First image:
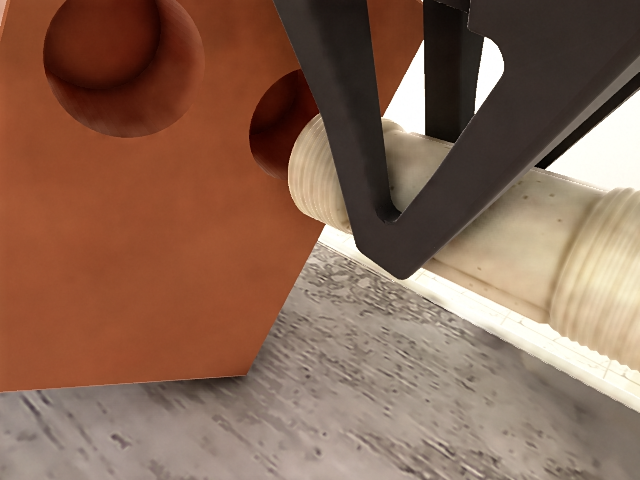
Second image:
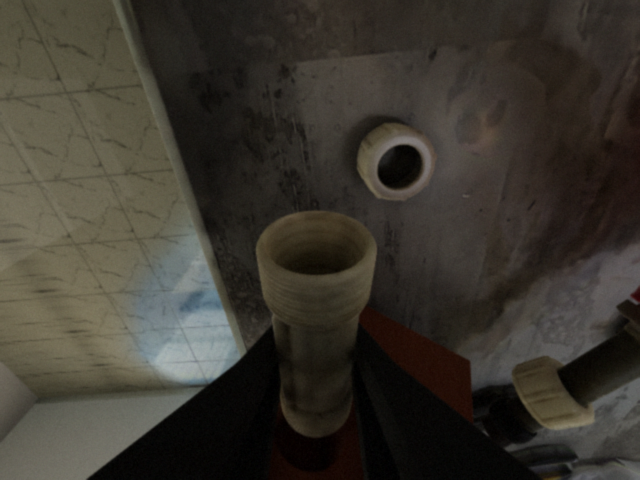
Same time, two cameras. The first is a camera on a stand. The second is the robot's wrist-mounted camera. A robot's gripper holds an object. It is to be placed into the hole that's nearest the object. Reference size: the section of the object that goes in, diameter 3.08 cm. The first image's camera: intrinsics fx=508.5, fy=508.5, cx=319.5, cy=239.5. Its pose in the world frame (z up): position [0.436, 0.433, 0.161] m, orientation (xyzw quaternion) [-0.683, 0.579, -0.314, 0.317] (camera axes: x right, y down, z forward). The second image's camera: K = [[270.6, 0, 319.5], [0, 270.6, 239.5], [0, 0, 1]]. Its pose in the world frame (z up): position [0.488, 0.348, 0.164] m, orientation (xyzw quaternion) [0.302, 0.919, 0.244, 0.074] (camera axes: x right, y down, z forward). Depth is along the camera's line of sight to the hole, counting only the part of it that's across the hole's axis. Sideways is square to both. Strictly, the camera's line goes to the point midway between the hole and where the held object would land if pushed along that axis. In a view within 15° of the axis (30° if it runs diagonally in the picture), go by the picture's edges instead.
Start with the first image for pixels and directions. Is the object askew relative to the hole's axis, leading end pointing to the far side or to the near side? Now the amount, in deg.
Near side, 6°
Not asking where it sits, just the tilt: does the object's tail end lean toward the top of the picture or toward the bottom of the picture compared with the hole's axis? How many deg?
Up, 14°
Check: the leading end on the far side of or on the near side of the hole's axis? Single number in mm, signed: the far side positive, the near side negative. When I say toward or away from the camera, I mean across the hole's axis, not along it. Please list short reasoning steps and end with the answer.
The first image: leading end at [326, 161], hole at [303, 127]
The second image: leading end at [316, 398], hole at [310, 425]
Let g be the gap along the axis, d the offset away from the first image's camera, and s the offset downward in the first image
s ≈ 3.4 mm
In the first image it looks 10.6 mm out along the axis: 0.63 g + 0.78 d - 0.01 s = 10.6
In the second image it looks -2.3 mm across the axis (right is positive): -0.95 d + 0.31 s = -2.3
Solving: g = 12.5 mm, d = 3.5 mm
=> 3.5
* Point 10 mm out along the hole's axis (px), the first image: [321, 141]
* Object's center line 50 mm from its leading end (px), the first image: [495, 225]
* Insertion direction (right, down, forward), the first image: [-0.52, -0.54, 0.66]
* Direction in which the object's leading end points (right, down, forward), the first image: [-0.72, -0.36, 0.60]
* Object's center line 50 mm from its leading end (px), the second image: [316, 328]
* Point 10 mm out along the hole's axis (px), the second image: [315, 413]
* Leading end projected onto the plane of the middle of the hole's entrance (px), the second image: [309, 413]
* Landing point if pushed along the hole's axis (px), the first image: [303, 142]
